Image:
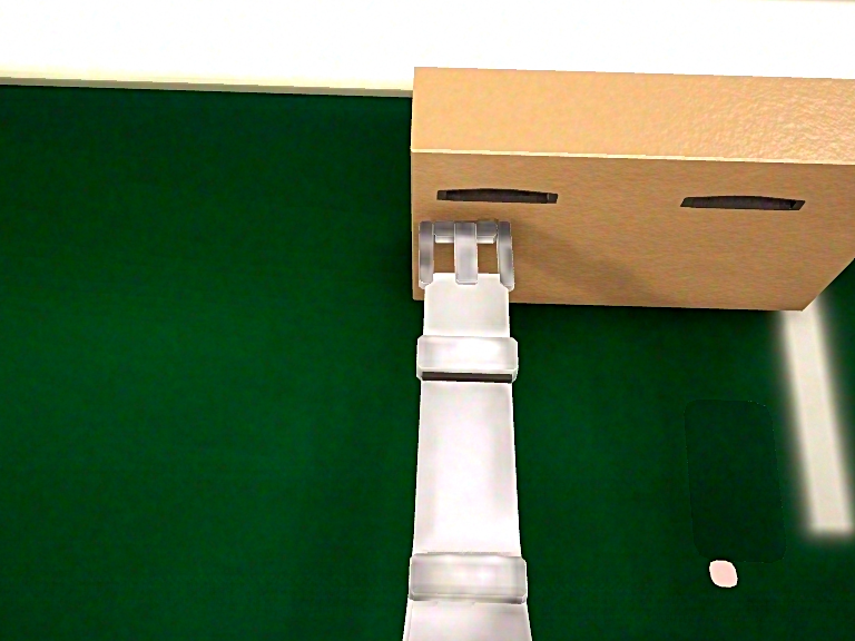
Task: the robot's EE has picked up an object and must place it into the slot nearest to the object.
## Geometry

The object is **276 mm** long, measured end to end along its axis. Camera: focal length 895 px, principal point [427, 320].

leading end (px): [465, 221]
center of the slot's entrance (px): [497, 195]
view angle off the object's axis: 50 degrees
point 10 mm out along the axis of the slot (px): [497, 236]
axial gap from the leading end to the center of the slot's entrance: 1.8 mm
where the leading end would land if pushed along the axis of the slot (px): [465, 214]
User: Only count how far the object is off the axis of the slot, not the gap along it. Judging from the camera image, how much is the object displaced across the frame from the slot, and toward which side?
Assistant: 7.0 mm toward the left
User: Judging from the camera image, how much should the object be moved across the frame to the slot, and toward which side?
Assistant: 7.0 mm toward the right
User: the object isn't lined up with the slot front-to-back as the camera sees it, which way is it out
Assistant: back, away from the camera
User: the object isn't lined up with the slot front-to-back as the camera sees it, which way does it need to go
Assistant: forward, toward the camera
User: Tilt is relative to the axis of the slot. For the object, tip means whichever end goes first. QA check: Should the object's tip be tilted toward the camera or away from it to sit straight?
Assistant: The tip should be tilted 10° toward the camera.
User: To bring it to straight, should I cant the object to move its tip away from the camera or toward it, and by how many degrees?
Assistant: Tip toward the camera, 10°
